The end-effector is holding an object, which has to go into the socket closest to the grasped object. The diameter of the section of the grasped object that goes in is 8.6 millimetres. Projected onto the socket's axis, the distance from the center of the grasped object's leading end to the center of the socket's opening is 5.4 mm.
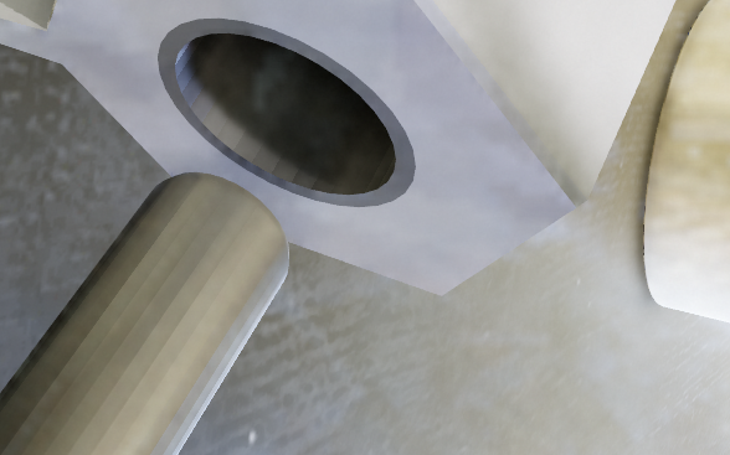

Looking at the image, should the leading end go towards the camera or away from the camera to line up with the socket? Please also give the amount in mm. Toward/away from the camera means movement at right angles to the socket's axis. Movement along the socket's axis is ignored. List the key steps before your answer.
Leading end at (224, 225), socket at (282, 117)
Gap along the axis ≈ 5.4 mm
Pushed straight in, it lands at (269, 149)
Its miss has a component of 33.8 px away from the camera
Scale that way ≈ 8.6 px/mm
Offset = 33.8 / 8.6 = 3.9 mm
Final answer: towards, 3.9 mm
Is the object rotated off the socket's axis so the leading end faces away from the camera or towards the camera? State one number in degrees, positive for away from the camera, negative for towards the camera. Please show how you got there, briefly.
If it were straight, the object would be seen about 66° from end-on
It's seen about 53° from end-on
Its back end leans 66 - 53 = 13° towards the camera, so its leading end points away from the camera
Final answer: 13
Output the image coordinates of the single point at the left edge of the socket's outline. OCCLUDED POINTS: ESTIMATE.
(176, 55)
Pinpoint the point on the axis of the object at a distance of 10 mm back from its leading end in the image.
(134, 358)
